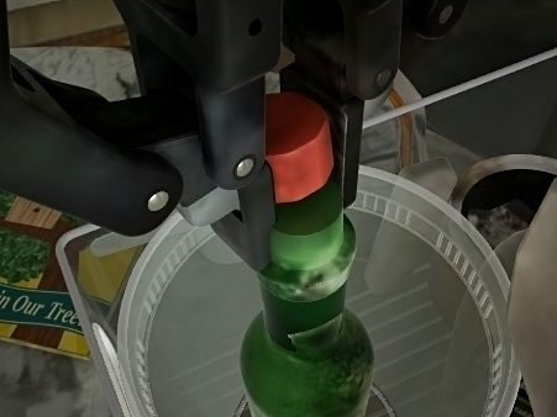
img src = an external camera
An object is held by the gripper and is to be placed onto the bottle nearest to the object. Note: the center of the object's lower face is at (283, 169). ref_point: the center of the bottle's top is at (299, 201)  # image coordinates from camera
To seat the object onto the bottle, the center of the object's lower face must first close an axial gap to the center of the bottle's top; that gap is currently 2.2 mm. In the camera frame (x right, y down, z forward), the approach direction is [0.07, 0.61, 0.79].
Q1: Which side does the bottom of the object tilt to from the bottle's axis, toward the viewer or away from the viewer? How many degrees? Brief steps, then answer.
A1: If it were straight, the object would be seen about 43° from end-on
It's seen about 49° from end-on
Its top leans 49 - 43 = 6° away from the viewer, so its bottom points toward the viewer
=> toward, 6°
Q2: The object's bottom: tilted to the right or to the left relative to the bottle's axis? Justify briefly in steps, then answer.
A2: Bottom at (283, 169)
10 mm back along its center line: (277, 136)
If it were straight, that would be at (281, 139)
The difference has a component of 4.0 px to the left
At about 4.42 px/mm, that's 4.0 / 4.42 = 0.9 mm
Its top leans asin(0.9 / 10) = 5° that way, so its bottom points to the right
=> right
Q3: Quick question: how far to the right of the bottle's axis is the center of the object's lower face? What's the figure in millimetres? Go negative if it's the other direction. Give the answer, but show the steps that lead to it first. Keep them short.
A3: Bottom at (283, 169), bottle at (299, 201)
Gap along the axis ≈ 2.2 mm
Pushed straight on, it lands at (284, 175)
Its miss has a component of 13.8 px to the left
Scale that way ≈ 4.19 px/mm
Offset = 13.8 / 4.19 = 3.3 mm
=> -3.3
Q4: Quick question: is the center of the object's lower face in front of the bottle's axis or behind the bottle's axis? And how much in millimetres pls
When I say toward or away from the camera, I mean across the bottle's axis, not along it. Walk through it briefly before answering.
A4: Bottom at (283, 169), bottle at (299, 201)
Gap along the axis ≈ 2.2 mm
Pushed straight on, it lands at (284, 175)
Its miss has a component of 26.2 px away from the viewer
Scale that way ≈ 3.17 px/mm
Offset = 26.2 / 3.17 = 8.3 mm
=> behind, 8.3 mm
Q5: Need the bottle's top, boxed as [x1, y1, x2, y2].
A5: [256, 169, 343, 236]
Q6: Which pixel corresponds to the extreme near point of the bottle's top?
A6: (301, 236)
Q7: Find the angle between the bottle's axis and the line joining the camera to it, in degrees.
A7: 39°
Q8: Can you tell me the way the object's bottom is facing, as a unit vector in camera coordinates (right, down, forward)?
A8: [0.16, 0.68, 0.72]
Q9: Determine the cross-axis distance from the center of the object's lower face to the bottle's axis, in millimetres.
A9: 8.9 mm
